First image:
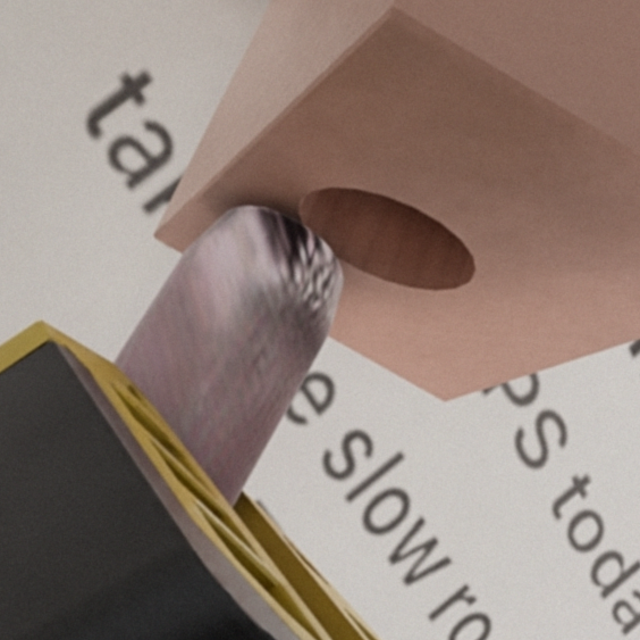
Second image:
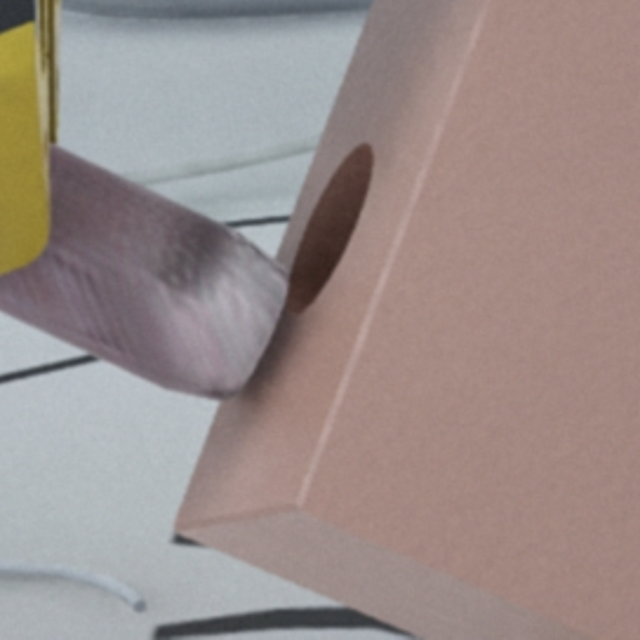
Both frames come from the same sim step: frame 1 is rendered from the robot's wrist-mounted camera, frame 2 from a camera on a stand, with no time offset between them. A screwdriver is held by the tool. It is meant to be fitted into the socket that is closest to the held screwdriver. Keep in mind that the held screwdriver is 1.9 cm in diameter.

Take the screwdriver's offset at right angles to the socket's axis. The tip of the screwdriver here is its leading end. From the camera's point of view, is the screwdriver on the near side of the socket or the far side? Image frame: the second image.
The far side.
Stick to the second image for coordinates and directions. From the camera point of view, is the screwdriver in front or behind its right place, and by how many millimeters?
Behind, 4 mm
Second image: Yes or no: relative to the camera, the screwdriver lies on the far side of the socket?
Yes
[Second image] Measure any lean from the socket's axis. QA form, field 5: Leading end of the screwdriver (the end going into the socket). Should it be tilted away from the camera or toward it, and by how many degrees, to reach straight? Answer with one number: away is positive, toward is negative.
7°
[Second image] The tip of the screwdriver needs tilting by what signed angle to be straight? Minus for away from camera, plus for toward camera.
-7°
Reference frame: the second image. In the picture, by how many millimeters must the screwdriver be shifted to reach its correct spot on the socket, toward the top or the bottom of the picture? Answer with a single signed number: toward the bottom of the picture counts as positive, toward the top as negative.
-14 mm
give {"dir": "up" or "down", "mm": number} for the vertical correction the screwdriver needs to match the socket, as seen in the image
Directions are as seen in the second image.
{"dir": "up", "mm": 14}
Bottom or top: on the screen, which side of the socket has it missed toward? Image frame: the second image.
bottom
